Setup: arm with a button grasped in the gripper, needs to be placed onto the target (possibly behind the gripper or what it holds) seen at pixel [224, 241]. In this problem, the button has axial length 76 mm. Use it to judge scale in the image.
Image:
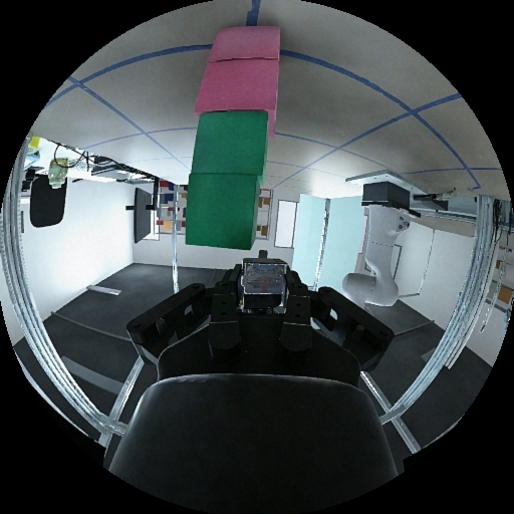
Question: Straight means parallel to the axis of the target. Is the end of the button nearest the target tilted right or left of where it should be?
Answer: left
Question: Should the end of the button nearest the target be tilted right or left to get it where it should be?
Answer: right
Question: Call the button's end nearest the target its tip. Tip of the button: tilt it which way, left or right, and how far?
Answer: 2° to the right
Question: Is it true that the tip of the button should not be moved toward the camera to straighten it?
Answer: No
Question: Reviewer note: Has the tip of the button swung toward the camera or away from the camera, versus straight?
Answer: The tip has swung 7° away from the camera.
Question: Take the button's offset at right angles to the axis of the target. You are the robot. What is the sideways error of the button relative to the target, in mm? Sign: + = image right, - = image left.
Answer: +33.0 mm
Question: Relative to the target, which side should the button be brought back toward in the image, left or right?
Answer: Left
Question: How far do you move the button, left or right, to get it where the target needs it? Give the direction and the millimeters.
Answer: 33.0 mm left
